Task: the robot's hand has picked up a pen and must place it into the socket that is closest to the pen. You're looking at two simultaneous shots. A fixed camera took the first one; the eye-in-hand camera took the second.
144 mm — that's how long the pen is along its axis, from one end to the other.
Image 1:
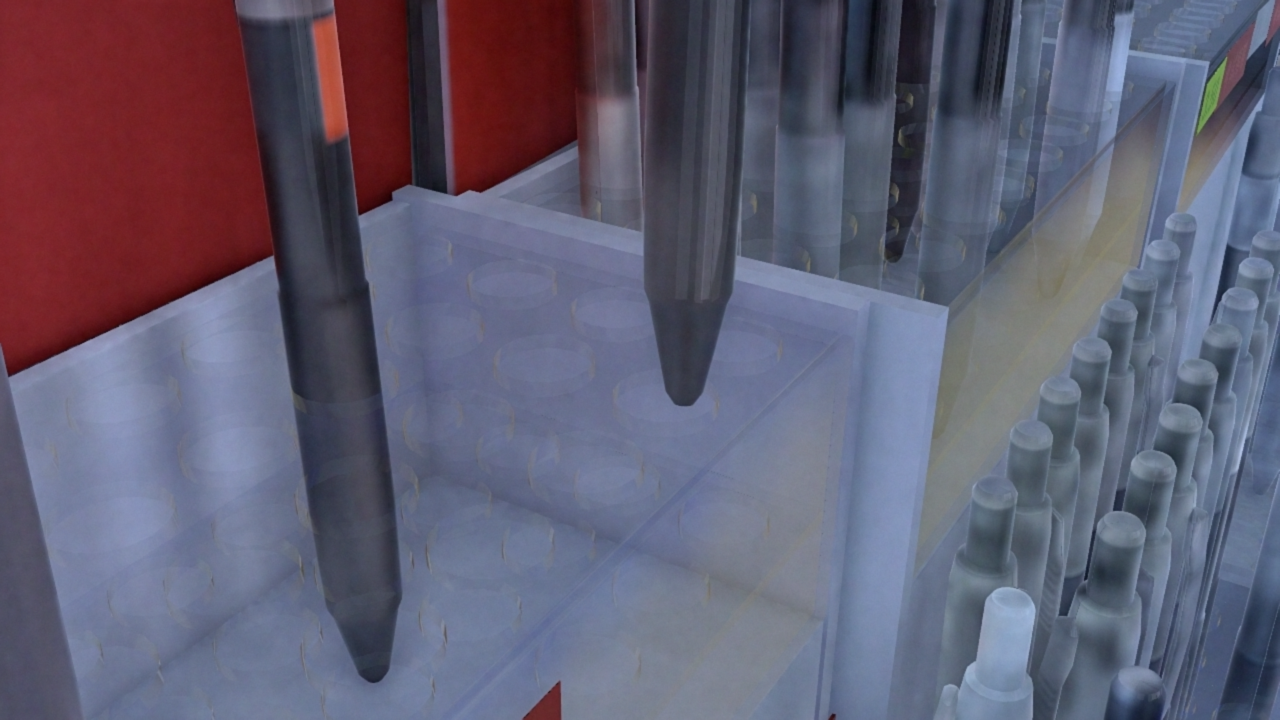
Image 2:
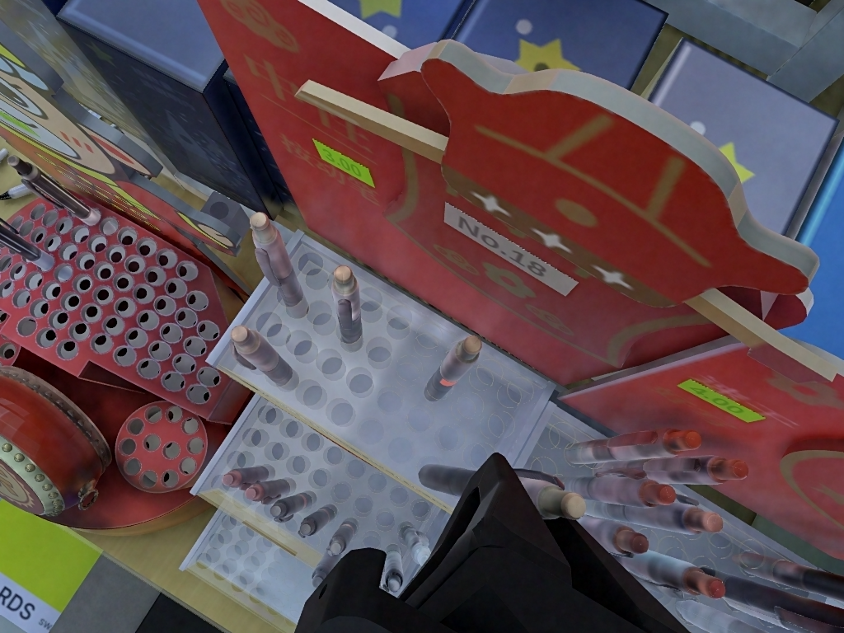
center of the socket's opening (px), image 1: (665, 395)
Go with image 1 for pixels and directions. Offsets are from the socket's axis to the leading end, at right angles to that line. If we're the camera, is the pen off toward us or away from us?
toward us
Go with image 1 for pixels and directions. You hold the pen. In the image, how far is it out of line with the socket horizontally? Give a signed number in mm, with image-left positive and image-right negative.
-2 mm
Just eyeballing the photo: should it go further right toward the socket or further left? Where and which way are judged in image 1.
It should go further left.
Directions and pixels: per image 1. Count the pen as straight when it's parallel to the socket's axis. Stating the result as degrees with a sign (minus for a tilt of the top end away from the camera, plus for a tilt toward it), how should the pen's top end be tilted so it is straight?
+12.4°
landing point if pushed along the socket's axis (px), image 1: (683, 419)
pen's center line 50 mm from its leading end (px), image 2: (455, 481)
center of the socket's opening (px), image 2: (433, 469)
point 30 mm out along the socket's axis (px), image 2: (437, 473)
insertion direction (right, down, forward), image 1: [-0.03, 0.88, 0.48]
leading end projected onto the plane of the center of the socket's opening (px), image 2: (421, 473)
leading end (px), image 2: (421, 474)
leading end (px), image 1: (683, 403)
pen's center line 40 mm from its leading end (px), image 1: (698, 45)
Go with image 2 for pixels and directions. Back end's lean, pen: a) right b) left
a
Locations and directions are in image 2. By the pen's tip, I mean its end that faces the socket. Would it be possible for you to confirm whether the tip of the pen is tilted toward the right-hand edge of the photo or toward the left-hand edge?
It is tilted toward the left-hand edge.
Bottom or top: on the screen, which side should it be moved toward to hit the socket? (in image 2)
top
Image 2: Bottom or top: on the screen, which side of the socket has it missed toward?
bottom
